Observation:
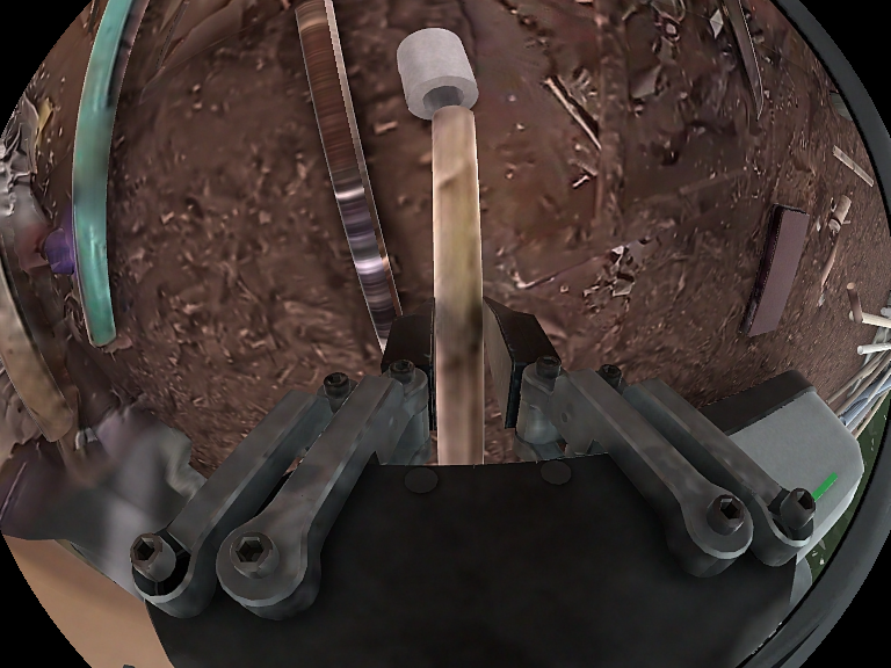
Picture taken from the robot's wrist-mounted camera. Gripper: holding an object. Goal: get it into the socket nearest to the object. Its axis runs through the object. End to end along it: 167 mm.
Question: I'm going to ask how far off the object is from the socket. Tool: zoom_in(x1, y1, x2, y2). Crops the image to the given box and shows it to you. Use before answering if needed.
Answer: zoom_in(310, 60, 530, 280)
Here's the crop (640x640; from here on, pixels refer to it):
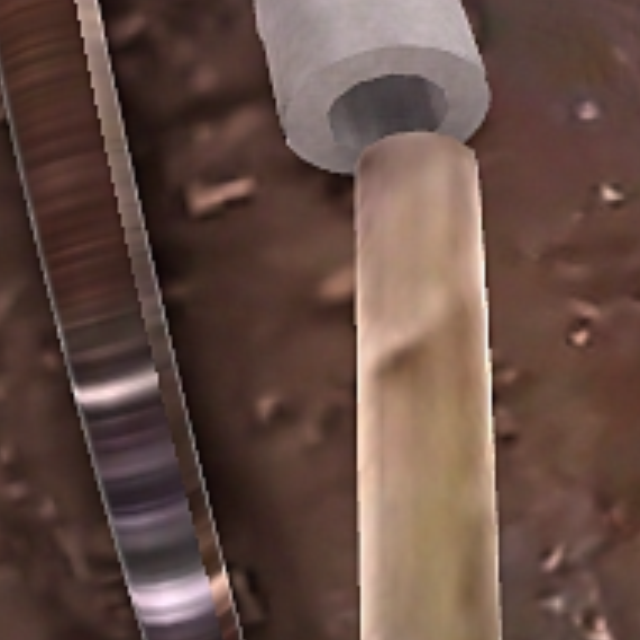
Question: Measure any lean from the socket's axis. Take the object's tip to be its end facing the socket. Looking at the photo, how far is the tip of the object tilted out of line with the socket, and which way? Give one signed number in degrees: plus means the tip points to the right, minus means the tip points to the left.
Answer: 10°
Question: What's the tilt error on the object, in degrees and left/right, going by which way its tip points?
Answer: 10° right
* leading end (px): (416, 166)
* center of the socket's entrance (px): (387, 114)
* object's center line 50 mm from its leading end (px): (426, 467)
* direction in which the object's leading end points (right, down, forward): [-0.02, -1.00, -0.02]
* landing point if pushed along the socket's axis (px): (402, 113)
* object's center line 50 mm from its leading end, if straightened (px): (490, 458)
